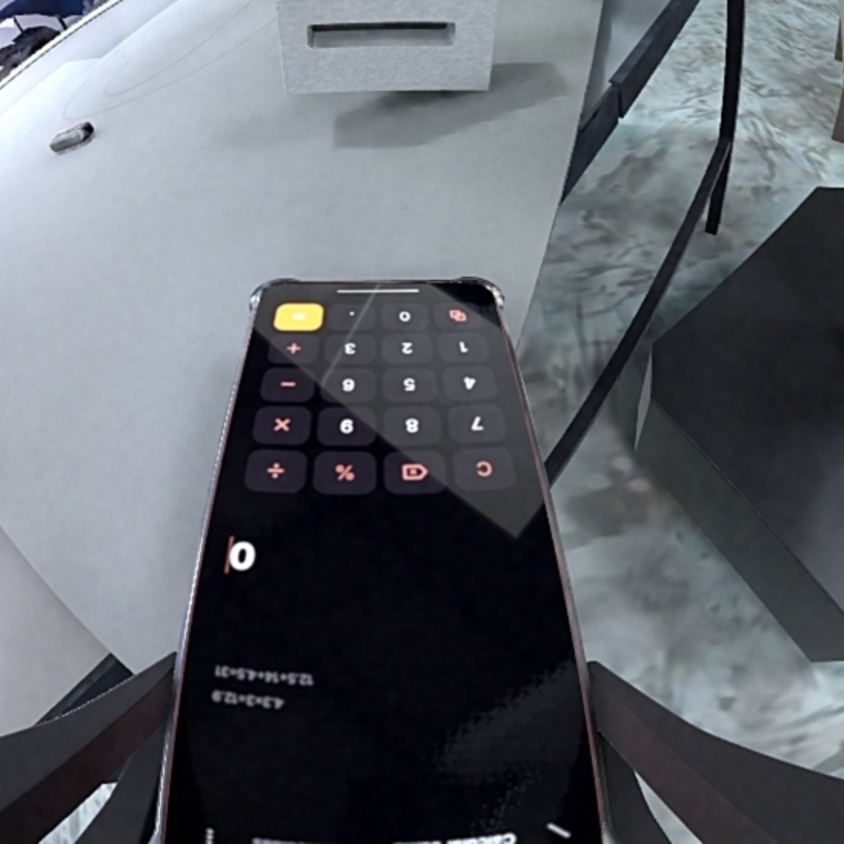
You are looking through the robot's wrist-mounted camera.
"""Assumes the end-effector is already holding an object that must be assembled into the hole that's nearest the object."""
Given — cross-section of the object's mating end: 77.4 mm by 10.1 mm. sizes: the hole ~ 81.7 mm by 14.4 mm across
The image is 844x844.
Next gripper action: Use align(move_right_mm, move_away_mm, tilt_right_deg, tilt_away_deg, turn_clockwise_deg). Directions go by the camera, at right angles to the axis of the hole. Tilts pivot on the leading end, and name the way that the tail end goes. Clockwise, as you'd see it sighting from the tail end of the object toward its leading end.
align(11.2, -18.2, 1, 10, 0)
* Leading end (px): (376, 287)
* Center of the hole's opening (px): (381, 34)
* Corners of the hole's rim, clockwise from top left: (306, 25), (456, 22), (454, 45), (307, 48)
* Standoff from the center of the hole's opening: 164.9 mm
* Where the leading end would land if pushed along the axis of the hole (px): (364, 65)
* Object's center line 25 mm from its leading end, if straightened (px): (380, 352)
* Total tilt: 10°
